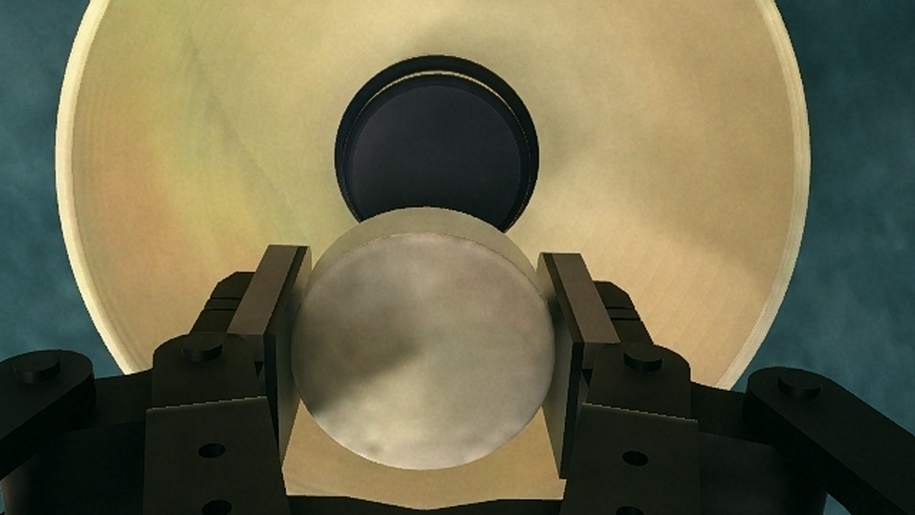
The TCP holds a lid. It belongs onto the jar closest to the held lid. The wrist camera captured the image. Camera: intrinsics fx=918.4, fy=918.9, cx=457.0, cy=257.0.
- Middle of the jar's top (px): (437, 171)
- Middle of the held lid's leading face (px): (424, 323)
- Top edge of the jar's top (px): (436, 75)
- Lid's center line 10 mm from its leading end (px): (424, 351)
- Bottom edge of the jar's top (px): (437, 262)
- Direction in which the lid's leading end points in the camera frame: [-0.03, -0.37, 0.93]
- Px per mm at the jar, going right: 5.5
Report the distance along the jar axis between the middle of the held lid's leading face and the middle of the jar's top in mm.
Unclear when looking along the axis: about 13 to 30 mm. A side view would help.
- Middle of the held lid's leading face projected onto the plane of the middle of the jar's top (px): (425, 282)
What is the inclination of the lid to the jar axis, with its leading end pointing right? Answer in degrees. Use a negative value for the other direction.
-0.6
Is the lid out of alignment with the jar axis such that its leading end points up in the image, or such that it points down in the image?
Up
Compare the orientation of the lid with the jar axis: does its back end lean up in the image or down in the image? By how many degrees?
Down, 6.6°
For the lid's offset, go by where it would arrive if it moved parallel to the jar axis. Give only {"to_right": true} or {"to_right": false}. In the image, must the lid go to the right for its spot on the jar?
{"to_right": true}
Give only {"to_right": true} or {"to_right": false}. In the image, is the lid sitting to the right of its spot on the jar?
{"to_right": false}
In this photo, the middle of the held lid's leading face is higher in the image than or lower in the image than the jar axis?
Lower
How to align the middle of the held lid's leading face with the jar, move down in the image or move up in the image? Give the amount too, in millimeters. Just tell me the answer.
Up, 20.9 mm
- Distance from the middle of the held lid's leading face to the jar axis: 21.0 mm
